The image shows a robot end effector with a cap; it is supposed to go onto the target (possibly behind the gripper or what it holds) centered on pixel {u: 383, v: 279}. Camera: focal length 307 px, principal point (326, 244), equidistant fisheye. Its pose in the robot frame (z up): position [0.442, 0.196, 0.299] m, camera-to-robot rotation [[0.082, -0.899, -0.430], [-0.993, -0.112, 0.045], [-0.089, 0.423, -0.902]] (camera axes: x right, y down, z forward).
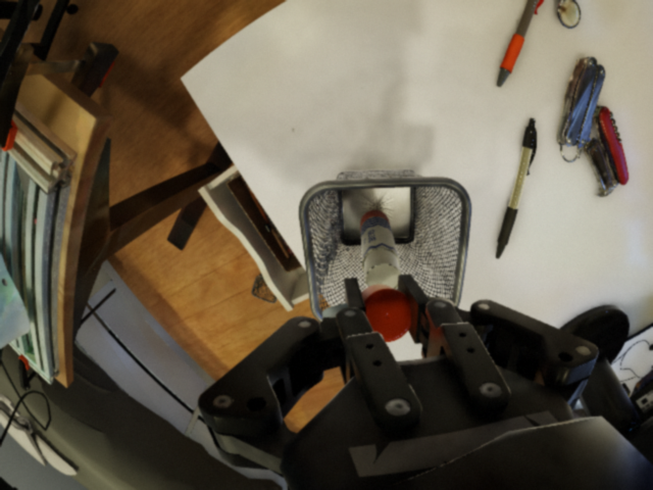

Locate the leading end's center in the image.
(378, 308)

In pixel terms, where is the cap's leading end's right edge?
(402, 304)

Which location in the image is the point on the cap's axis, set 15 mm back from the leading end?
(384, 312)

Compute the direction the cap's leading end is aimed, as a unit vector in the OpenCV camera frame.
[-0.01, 0.04, 1.00]

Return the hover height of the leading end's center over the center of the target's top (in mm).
29.6 mm

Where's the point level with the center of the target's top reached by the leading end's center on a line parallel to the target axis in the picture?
(376, 280)

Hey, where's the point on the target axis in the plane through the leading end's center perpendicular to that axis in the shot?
(387, 307)

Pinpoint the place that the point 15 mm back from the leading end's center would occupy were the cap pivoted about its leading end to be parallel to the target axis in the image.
(380, 325)

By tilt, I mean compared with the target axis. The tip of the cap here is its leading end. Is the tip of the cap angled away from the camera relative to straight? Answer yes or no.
yes

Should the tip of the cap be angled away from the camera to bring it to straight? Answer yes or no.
no

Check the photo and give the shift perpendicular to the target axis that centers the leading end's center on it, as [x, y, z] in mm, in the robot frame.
[1.2, -4.4, 0.0]

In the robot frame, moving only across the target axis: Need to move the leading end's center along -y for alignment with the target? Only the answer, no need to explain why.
yes

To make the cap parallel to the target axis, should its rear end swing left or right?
left

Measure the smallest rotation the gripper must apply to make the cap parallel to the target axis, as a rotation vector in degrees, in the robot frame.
[-3, -28, 0]

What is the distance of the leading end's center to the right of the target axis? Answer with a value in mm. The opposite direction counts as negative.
-4.6

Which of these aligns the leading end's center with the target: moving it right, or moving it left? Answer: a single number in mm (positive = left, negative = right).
-4.6

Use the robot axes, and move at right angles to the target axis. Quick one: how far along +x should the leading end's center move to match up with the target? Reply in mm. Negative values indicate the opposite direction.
+1.2

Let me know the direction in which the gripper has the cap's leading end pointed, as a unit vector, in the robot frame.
[-0.47, 0.05, -0.88]

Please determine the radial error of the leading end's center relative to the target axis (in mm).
4.6 mm
